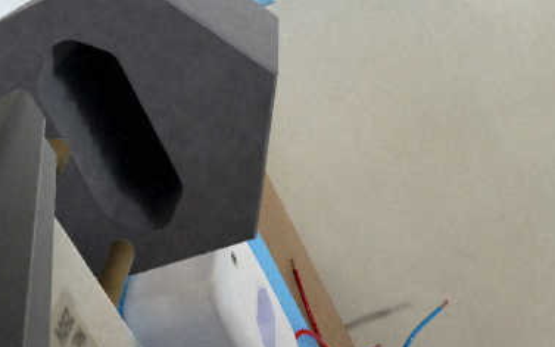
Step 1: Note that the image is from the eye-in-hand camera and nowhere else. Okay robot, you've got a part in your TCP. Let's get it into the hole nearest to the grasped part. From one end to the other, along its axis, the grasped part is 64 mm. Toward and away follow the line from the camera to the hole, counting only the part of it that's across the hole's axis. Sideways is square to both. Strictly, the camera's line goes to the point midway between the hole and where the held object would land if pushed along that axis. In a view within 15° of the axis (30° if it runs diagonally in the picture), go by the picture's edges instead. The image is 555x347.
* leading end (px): (93, 195)
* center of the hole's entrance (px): (109, 139)
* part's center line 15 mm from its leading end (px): (62, 262)
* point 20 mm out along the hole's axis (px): (77, 194)
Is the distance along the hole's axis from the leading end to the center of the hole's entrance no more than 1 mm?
no
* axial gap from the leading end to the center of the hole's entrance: 18.5 mm
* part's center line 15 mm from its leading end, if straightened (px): (62, 252)
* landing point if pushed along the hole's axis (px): (120, 144)
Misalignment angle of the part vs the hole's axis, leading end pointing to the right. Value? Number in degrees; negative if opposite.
-3
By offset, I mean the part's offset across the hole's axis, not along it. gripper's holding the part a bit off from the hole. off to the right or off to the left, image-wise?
to the right
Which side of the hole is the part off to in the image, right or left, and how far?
Right, 2.2 mm
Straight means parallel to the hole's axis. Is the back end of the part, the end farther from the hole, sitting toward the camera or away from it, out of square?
Away from it
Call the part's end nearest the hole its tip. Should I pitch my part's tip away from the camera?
Yes.
